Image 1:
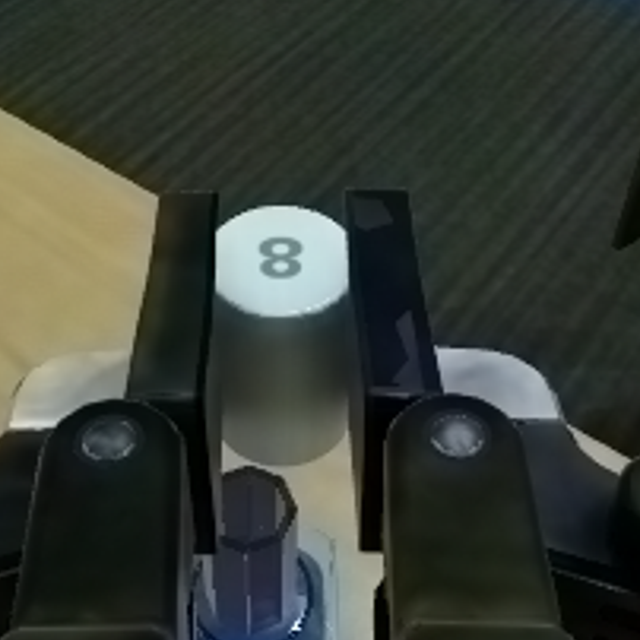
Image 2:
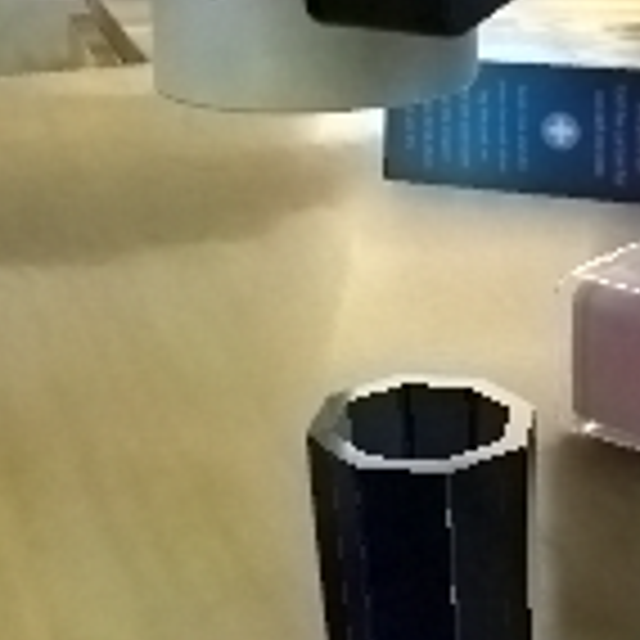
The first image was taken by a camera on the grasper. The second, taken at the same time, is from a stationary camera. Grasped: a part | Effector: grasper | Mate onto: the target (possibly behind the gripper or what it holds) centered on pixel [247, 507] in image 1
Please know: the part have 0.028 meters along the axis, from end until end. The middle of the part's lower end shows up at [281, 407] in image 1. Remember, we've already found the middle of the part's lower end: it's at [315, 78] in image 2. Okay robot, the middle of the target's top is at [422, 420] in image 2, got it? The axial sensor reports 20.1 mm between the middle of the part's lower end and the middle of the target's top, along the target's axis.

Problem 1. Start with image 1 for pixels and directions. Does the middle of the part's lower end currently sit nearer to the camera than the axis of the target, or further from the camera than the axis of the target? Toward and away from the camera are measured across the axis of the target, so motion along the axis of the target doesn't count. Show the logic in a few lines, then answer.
Image 1: bottom at [281, 407], target at [247, 507]
Image 2: bottom at [315, 78], target at [422, 420]
Let g be the gap along the axis, d the offset away from image 1's camera, and s the offset to the right in image 1
s ≈ 4.8 mm
In image 1 it looks 11.9 mm out along the axis: 0.51 g + 0.86 d - 0.03 s = 11.9
In image 2 it looks 18.5 mm out along the axis: 0.9 g - 0.36 d + 0.23 s = 18.5
Solving: g = 20.2 mm, d = 2.1 mm
Final answer: Further

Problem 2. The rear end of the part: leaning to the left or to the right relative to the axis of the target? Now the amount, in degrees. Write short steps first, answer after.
Bottom at [281, 407]
20 mm back along its center line: [281, 302]
If it were straight, that would be at [281, 304]
The difference has a component of 0.1 px to the right
At about 8.8 px/mm, that's 0.1 / 8.8 = 0.0 mm
Its rear end leans asin(0.0 / 20) = 0° that way
Final answer: 0°

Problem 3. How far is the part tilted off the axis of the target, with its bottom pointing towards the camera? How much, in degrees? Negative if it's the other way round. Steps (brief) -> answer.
If it were straight, the part would be seen about 35° from end-on
It's seen about 36° from end-on
Its rear end leans 36 - 35 = 1° further from the camera, so its bottom points nearer to the camera
Final answer: +1
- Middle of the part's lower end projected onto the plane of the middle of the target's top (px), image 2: [332, 417]
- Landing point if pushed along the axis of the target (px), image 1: [282, 492]
